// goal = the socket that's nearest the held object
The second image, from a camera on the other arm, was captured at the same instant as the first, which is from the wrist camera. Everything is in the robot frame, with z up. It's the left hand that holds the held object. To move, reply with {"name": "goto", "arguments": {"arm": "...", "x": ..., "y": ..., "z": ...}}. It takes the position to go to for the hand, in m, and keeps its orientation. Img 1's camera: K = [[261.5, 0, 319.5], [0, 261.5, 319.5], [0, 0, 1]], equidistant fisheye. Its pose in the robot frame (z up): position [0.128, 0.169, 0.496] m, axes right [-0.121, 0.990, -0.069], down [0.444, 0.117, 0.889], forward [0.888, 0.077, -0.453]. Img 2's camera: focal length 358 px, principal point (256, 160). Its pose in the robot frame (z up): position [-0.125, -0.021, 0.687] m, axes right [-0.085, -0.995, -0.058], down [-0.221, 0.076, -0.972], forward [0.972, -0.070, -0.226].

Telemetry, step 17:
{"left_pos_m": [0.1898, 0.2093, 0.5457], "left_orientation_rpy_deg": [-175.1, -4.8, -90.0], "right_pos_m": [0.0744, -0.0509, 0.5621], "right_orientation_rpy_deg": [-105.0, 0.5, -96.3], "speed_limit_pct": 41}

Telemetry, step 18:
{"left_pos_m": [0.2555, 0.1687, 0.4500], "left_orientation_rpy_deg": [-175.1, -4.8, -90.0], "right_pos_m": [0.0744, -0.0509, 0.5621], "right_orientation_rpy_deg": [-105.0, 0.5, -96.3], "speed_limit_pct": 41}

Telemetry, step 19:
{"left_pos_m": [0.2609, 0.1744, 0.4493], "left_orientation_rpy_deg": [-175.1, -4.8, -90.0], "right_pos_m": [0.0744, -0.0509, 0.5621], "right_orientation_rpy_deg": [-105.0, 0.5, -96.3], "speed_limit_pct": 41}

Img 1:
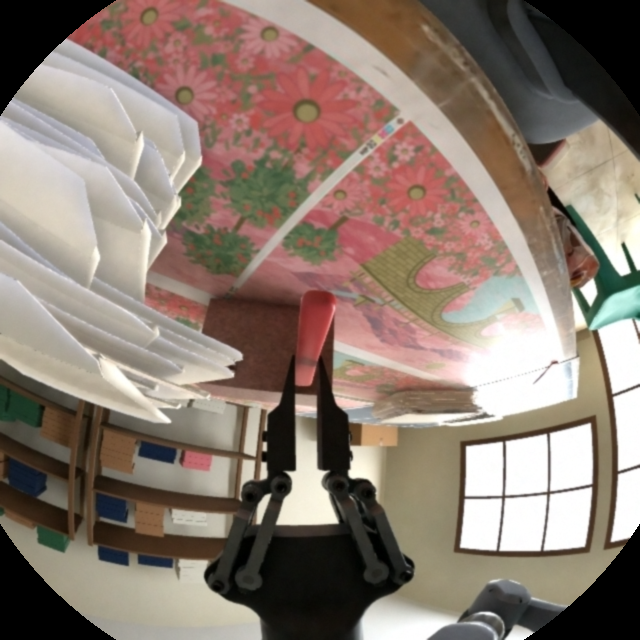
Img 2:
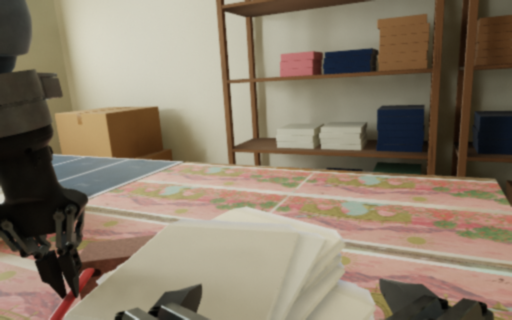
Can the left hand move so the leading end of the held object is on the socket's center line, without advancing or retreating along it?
{"name": "goto", "arguments": {"arm": "left", "x": 0.2609, "y": 0.1751, "z": 0.4374}}
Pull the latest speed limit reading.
41%
